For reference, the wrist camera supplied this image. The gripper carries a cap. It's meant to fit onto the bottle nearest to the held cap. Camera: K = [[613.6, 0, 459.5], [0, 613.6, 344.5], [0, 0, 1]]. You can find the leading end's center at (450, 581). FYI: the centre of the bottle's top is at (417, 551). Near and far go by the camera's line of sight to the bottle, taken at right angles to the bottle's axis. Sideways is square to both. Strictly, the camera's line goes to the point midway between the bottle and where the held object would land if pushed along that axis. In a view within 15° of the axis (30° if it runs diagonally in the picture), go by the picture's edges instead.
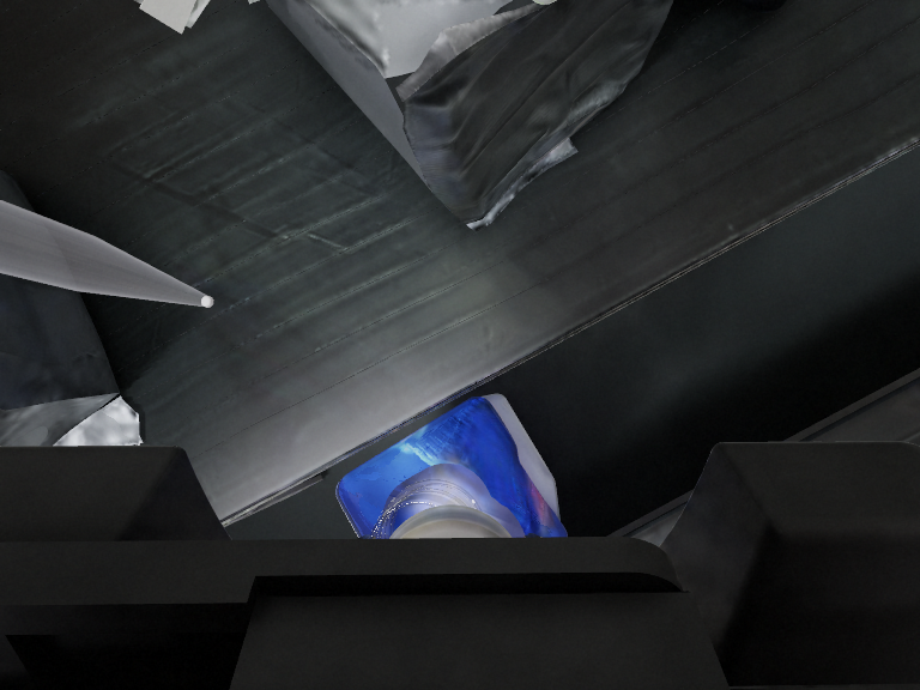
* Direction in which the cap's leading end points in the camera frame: [-0.02, 0.14, 0.99]
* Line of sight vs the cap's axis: 12.9°
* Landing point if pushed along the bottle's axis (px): (464, 551)

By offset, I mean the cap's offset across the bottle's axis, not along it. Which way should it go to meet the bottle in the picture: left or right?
Left

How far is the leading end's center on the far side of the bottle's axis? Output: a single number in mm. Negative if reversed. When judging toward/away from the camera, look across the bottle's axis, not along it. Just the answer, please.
-8

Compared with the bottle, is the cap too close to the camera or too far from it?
Too close

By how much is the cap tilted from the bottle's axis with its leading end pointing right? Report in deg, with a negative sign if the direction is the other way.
-4.8

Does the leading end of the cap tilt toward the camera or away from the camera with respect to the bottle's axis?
Away

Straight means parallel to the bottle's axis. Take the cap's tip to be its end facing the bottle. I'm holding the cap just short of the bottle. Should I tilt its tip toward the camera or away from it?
Toward the camera.
